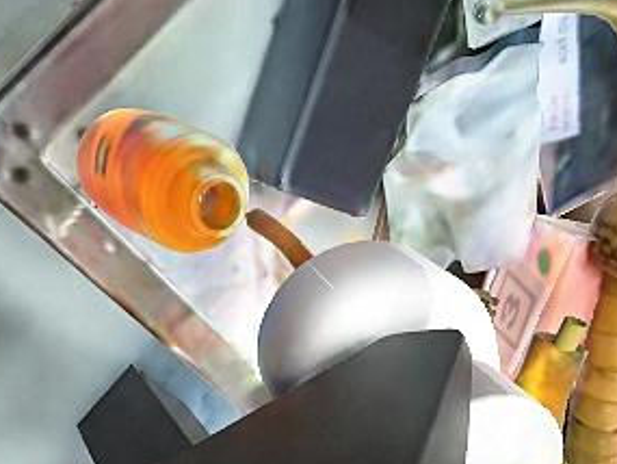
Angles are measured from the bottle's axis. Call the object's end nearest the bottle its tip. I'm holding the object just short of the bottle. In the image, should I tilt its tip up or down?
Down

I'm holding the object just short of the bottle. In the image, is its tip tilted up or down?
Up

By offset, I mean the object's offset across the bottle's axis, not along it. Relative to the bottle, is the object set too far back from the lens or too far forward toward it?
Too far back from the lens, 8.3 mm.

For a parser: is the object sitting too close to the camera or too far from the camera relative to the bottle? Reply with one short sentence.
It is too far from the camera.

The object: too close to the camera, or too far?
Too far

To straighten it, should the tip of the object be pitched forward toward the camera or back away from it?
The tip should be pitched forward toward the camera.

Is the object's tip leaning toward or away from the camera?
It's leaning away from the camera.
